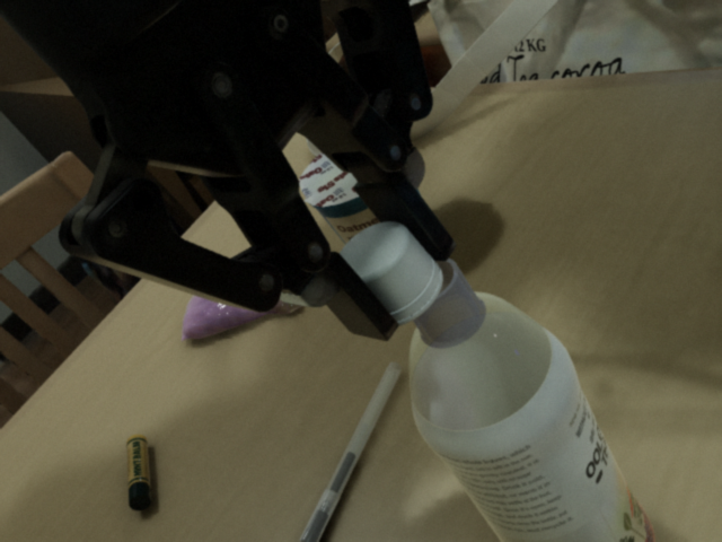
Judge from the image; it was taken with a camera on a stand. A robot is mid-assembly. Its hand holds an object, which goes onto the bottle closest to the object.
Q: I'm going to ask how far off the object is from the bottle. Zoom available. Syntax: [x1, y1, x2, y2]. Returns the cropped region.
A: [320, 220, 490, 390]
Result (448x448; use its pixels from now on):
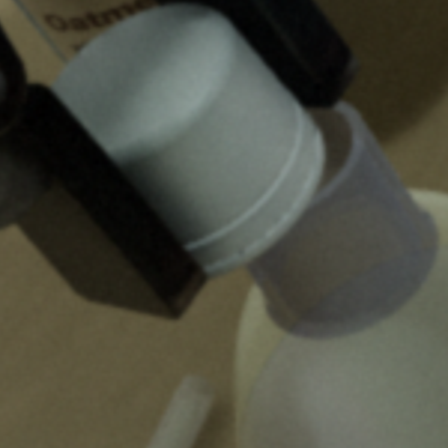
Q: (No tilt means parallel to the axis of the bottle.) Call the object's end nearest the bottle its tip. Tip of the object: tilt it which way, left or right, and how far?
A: 3.8° to the left
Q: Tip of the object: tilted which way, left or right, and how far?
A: 3.8° to the right
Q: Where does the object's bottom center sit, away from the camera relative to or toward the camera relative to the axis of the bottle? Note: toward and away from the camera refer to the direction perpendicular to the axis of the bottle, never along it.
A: Toward
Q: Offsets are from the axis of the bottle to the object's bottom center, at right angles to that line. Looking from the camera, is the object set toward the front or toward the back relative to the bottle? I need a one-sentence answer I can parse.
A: It is set toward the front.
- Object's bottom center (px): [224, 195]
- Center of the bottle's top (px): [279, 159]
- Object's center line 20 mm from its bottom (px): [149, 95]
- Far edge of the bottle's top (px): [250, 115]
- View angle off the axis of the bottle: 53.3 degrees
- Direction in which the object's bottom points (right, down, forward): [0.52, 0.66, 0.54]
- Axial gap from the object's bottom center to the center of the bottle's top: 1.8 mm
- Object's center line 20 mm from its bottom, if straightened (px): [158, 90]
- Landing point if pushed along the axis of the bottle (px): [230, 204]
